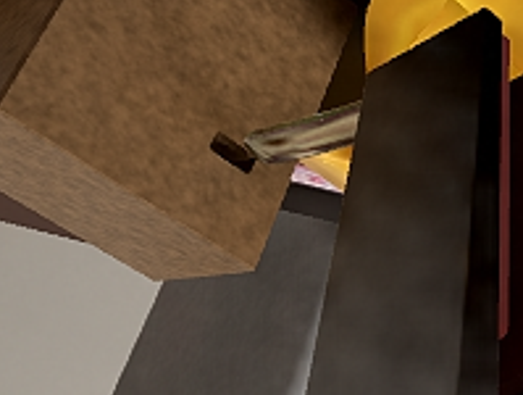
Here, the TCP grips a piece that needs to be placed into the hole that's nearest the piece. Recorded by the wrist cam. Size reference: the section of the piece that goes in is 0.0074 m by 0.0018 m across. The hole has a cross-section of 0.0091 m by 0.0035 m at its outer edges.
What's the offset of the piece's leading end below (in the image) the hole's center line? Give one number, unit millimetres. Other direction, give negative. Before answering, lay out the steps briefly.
Leading end at [252, 150], hole at [233, 153]
Gap along the axis ≈ 3.0 mm
Pushed straight in, it lands at [241, 153]
Its miss has a component of 1.9 px toward the bottom of the picture
Scale that way ≈ 6.15 px/mm
Offset = 1.9 / 6.15 = 0.3 mm
=> 0.3

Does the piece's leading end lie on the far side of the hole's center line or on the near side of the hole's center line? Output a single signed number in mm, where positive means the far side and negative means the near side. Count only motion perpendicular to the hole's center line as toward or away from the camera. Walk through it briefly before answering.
Leading end at [252, 150], hole at [233, 153]
Gap along the axis ≈ 3.0 mm
Pushed straight in, it lands at [241, 153]
Its miss has a component of 8.5 px to the far side
Scale that way ≈ 5.04 px/mm
Offset = 8.5 / 5.04 = 1.7 mm
=> 1.7

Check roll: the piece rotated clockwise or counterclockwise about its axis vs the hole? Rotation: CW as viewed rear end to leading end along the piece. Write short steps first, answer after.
Across its leading end, its midline runs from [240, 138] to [264, 163]
Matched to the hole, that would run from [238, 141] to [265, 160]
So it's rolled about 12° clockwise
=> clockwise

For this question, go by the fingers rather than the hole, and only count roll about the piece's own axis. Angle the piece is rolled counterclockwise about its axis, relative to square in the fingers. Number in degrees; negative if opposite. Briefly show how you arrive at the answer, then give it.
Across its leading end, its midline runs from [240, 138] to [264, 163]
Square in the fingers, that would run from [238, 141] to [265, 160]
So it's rolled about 12° clockwise
=> -12
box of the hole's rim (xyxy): [210, 132, 256, 172]
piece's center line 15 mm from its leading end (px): [309, 137]
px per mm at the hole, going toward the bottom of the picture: 6.2
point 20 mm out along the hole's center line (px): [307, 136]
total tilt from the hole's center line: 1°
